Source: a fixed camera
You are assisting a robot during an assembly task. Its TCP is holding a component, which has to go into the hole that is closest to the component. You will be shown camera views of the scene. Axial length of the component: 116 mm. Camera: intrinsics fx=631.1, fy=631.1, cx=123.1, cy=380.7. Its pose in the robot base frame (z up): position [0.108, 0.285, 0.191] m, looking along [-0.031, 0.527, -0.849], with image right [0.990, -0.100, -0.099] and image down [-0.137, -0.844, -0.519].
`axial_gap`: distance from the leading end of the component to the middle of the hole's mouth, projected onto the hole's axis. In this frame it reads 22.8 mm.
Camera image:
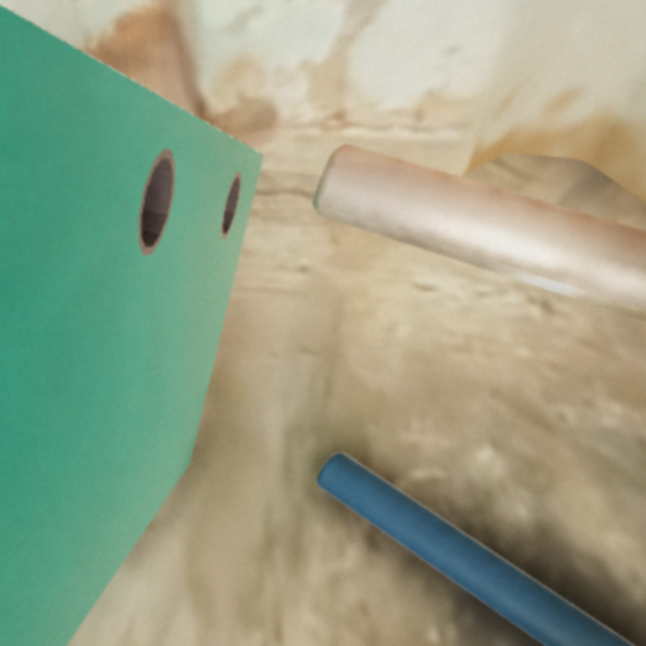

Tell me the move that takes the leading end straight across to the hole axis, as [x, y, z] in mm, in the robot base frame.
[-2.7, -5.0, -5.6]
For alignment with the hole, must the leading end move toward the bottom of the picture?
Yes
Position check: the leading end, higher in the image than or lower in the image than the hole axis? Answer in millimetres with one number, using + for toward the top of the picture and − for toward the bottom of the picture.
8
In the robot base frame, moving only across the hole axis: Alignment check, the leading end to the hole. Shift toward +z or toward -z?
-z
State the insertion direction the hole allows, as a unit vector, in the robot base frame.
[-0.88, 0.47, 0.00]
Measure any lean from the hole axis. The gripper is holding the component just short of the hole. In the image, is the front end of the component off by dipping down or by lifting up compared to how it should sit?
up
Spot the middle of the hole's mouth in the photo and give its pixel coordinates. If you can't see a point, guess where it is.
(157, 203)
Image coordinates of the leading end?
(323, 177)
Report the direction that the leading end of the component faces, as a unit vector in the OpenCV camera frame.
[-0.89, -0.38, 0.25]
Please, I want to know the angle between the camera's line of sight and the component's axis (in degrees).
85.4
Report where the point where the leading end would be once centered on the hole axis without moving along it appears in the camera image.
(307, 234)
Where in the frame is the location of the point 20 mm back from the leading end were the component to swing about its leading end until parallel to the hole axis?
(477, 205)
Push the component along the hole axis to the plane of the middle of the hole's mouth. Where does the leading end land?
(168, 149)
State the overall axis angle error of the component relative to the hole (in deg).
6.6
